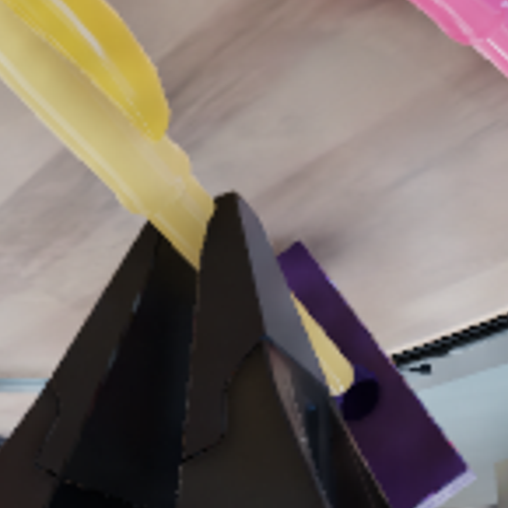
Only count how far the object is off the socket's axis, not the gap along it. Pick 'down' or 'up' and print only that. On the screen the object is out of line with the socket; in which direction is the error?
up
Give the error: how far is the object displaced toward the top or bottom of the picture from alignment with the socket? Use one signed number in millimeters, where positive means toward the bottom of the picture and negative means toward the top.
-2.3 mm
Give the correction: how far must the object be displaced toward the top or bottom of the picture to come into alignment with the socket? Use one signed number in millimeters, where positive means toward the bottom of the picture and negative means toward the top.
+2.3 mm
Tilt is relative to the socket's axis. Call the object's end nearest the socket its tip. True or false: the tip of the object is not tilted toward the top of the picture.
True
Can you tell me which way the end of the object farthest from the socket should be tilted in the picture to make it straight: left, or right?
Right
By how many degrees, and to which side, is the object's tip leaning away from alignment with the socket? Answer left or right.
5 degrees, right
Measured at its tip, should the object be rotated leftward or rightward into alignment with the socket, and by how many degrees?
Leftward, 5°
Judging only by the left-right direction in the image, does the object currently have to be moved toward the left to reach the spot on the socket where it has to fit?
No
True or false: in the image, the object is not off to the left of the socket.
False
